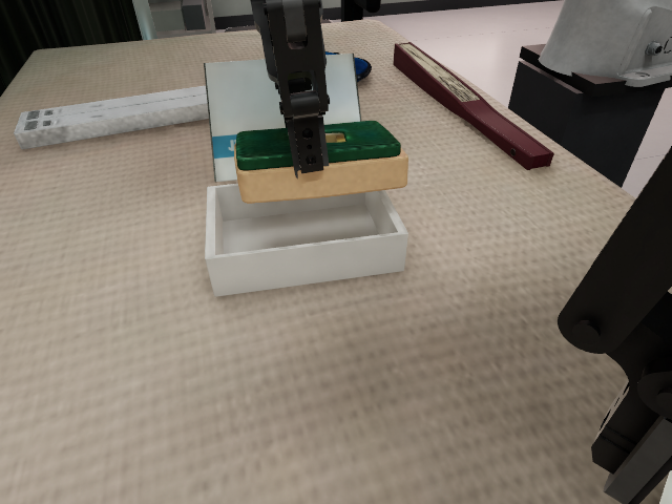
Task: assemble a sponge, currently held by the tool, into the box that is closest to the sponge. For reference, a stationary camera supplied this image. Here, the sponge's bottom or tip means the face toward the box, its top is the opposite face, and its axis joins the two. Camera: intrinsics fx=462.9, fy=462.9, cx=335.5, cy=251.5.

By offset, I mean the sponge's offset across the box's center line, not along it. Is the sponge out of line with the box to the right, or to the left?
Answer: right
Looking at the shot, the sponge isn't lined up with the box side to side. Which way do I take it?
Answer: Left
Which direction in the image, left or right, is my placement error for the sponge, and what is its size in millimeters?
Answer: Right, 13.8 mm
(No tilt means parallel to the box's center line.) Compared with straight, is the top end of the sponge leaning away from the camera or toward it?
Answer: Away
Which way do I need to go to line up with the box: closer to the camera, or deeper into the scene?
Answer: Closer to the camera.
